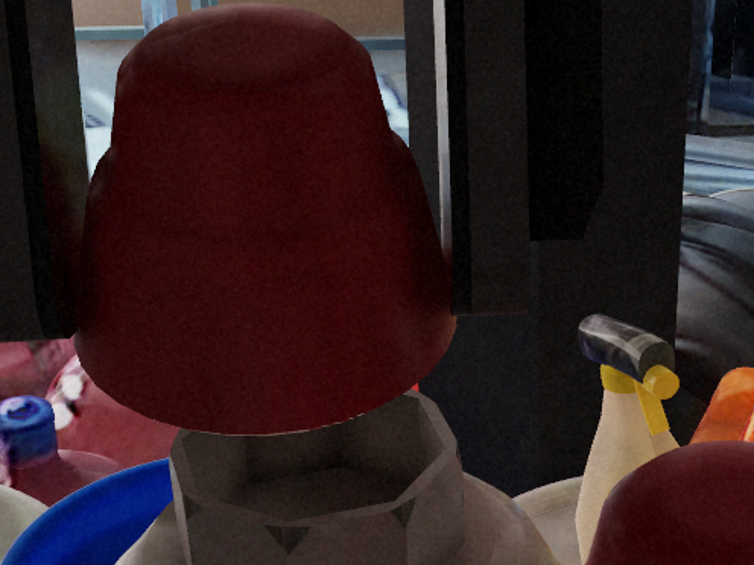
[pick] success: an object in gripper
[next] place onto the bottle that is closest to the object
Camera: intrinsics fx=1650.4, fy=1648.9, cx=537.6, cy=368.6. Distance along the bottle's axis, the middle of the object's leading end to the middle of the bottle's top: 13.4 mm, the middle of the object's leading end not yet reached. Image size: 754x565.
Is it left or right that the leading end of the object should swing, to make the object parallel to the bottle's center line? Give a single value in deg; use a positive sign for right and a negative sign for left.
0

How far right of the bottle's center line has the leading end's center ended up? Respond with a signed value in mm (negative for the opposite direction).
-3.3

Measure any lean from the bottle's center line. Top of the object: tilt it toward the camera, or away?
Away

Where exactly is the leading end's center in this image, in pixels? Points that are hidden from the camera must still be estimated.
[268, 323]

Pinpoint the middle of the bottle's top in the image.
[314, 443]

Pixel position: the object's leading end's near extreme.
[276, 443]

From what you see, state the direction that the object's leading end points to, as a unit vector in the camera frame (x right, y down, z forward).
[-0.03, 0.80, 0.61]

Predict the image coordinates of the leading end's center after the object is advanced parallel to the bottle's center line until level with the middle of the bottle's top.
[279, 444]

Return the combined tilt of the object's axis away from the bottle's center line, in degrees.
7
